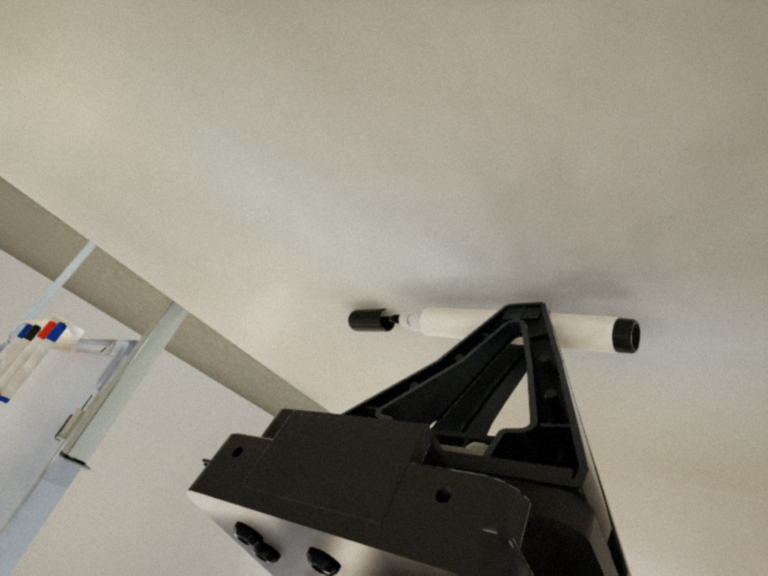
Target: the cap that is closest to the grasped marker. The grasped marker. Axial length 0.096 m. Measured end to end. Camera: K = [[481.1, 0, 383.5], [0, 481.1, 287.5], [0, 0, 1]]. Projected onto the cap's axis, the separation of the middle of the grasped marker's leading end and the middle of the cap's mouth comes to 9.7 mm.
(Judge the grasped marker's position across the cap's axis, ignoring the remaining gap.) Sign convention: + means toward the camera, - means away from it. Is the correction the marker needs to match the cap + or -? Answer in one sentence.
The correction is -.
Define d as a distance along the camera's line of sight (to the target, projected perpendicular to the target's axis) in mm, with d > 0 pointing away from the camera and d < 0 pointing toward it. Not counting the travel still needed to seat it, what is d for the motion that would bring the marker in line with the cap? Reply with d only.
8
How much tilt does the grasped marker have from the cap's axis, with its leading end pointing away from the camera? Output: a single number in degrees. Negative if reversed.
-3
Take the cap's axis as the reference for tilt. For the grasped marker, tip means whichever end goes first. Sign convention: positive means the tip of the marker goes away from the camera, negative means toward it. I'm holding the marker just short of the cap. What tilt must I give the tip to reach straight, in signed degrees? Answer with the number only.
3
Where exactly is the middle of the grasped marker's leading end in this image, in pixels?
[389, 318]
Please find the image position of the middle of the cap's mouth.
[387, 319]
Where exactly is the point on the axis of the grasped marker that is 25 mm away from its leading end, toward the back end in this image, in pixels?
[437, 321]
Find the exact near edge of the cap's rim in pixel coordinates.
[380, 320]
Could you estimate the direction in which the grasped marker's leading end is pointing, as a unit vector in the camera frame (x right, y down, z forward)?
[-0.73, -0.01, 0.68]
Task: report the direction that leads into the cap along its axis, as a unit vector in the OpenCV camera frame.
[-0.69, 0.06, 0.72]
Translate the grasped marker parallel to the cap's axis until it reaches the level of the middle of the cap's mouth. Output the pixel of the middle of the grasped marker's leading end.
[374, 318]
